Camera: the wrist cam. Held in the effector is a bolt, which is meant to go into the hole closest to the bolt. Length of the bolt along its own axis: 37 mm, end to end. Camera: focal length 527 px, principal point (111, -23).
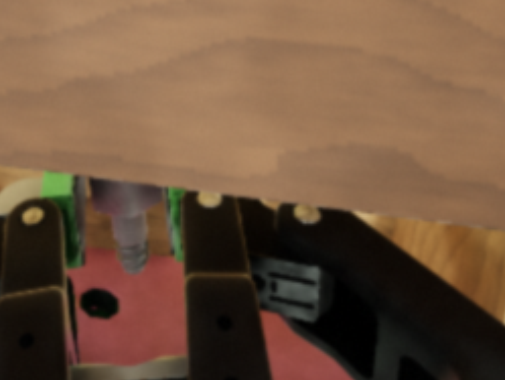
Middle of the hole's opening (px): (99, 300)
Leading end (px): (134, 268)
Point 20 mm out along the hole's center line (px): (109, 237)
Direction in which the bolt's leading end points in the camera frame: [0.11, 0.98, 0.16]
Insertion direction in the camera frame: [-0.14, 0.98, 0.14]
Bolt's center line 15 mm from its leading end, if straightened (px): (141, 221)
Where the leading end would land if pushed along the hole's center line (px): (130, 296)
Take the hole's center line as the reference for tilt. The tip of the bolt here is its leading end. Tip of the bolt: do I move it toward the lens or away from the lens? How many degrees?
Toward the lens, 3°
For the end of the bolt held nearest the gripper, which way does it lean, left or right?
left
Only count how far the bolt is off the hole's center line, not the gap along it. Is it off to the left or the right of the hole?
right
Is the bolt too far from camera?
Yes
